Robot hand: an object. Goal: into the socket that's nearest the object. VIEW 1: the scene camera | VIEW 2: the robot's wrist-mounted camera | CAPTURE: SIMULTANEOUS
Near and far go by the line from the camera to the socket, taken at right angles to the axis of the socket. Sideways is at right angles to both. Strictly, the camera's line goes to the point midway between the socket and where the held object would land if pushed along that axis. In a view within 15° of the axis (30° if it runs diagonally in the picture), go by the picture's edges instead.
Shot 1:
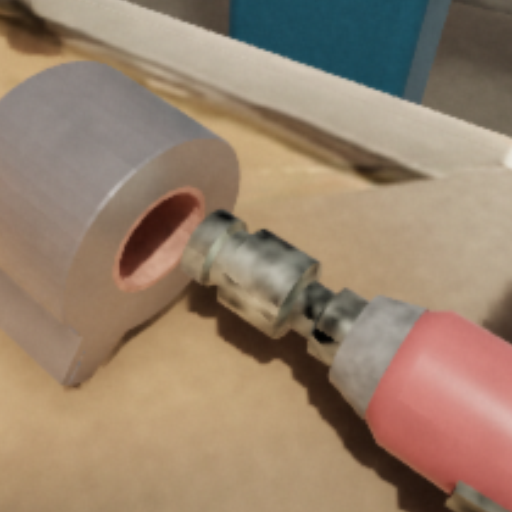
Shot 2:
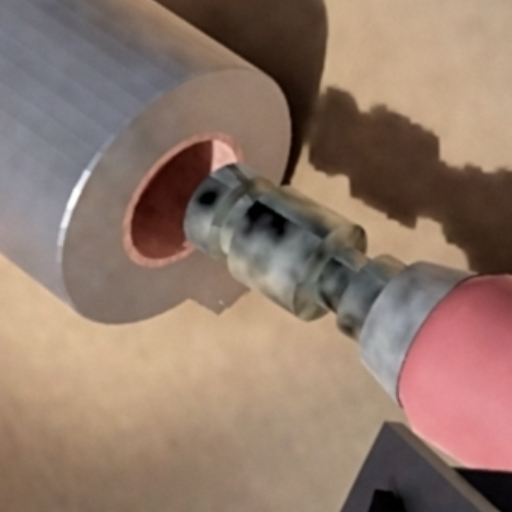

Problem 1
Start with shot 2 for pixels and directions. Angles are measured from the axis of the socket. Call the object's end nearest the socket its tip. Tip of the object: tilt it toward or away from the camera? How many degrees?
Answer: Toward, 2°
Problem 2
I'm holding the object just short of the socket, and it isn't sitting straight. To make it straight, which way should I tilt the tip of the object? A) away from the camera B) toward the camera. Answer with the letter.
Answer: B
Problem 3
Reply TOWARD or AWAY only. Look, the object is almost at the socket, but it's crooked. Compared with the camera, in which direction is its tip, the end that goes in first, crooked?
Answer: AWAY
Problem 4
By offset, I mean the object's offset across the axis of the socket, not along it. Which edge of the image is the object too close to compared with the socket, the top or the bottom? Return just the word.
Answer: top
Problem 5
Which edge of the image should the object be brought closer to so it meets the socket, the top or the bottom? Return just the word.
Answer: bottom
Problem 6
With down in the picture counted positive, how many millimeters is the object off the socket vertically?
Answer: -2.5 mm
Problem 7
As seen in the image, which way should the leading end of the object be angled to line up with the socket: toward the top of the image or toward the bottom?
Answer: top
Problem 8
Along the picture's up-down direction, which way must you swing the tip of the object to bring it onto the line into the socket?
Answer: Upward
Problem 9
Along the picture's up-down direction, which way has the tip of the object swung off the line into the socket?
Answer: Downward
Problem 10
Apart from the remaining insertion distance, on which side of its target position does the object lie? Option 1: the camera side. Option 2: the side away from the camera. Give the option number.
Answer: 1
